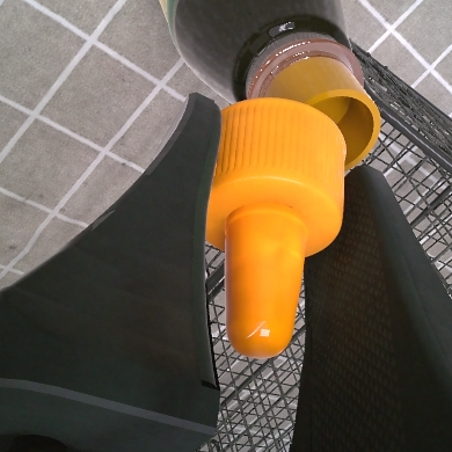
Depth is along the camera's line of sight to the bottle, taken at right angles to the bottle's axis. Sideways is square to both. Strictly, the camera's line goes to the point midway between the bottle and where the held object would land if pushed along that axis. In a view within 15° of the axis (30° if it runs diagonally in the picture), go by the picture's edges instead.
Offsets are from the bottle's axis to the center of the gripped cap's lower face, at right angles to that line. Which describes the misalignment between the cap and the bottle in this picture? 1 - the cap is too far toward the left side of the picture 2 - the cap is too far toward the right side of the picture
1

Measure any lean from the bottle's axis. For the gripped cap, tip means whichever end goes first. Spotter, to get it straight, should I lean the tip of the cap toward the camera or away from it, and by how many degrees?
Away from the camera, 3°

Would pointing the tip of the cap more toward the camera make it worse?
Yes

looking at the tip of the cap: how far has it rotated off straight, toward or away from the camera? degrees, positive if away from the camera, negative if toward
-3°

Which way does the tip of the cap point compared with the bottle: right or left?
Right

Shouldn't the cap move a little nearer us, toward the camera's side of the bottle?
No

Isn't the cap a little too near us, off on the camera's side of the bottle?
Yes
